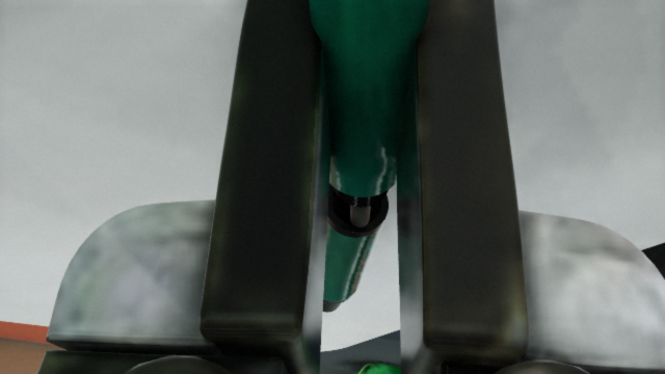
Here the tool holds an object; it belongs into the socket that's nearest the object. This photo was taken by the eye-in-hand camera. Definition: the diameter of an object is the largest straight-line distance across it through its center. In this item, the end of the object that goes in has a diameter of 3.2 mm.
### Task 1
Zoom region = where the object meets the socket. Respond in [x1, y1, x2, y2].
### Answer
[270, 120, 460, 310]
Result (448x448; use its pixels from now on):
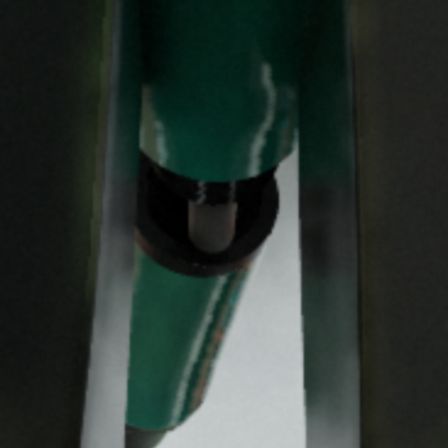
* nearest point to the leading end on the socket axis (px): (204, 188)
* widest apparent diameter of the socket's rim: 119 px
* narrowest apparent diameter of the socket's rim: 104 px
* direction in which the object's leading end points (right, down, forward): [0.03, 0.39, 0.92]
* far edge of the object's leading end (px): (217, 211)
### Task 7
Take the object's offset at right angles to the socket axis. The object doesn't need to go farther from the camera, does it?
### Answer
Yes, it does.
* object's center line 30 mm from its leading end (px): (220, 29)
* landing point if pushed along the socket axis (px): (210, 236)
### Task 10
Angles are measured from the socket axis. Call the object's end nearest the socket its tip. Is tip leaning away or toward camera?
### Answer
away
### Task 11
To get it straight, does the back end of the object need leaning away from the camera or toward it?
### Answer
Away from the camera
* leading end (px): (211, 231)
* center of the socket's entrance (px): (203, 193)
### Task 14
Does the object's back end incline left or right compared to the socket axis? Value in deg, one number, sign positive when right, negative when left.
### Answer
-5
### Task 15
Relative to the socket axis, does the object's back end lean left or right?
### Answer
left
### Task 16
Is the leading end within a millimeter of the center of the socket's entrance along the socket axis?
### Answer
yes
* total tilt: 9°
